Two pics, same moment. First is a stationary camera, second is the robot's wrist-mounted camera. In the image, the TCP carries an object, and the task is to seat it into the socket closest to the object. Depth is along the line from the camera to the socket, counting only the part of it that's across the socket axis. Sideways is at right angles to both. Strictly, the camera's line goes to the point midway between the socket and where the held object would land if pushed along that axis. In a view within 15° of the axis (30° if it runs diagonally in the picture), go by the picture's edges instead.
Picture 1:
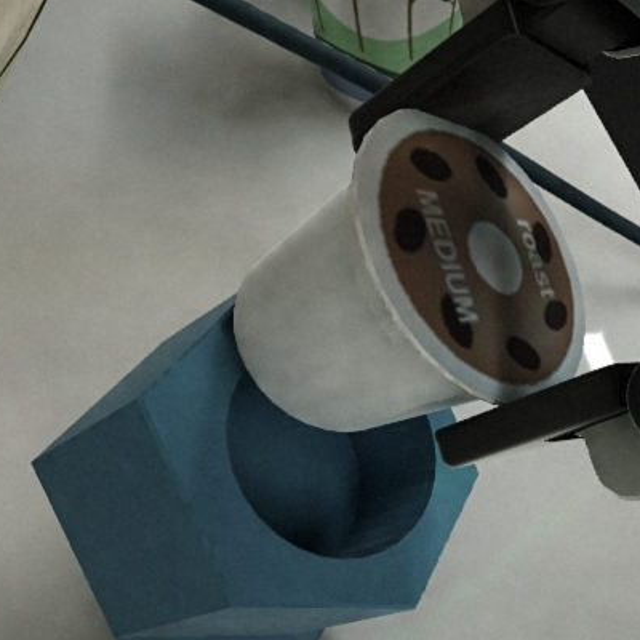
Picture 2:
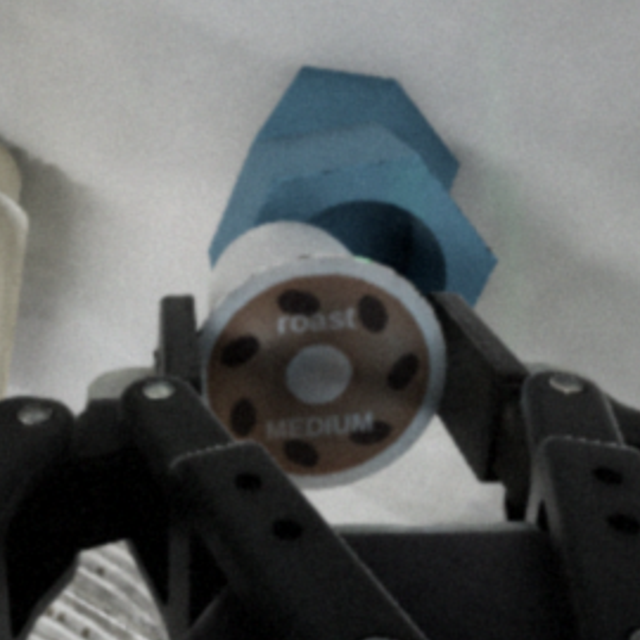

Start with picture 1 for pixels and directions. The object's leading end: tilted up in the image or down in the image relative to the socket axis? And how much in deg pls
up, 1°
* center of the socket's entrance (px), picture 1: (345, 443)
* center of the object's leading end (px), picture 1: (325, 342)
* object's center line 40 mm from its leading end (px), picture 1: (473, 267)
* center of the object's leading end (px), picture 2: (281, 290)
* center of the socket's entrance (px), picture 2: (358, 285)
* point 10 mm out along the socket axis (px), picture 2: (368, 301)
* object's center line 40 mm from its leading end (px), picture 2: (314, 368)
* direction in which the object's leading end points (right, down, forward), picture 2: [-0.05, -0.30, 0.95]
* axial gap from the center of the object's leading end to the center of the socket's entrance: 2.6 mm
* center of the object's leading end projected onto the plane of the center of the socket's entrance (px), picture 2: (280, 286)
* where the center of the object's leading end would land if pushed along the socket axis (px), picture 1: (318, 346)

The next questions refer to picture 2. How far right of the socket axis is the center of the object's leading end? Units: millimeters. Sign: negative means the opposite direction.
-17.7
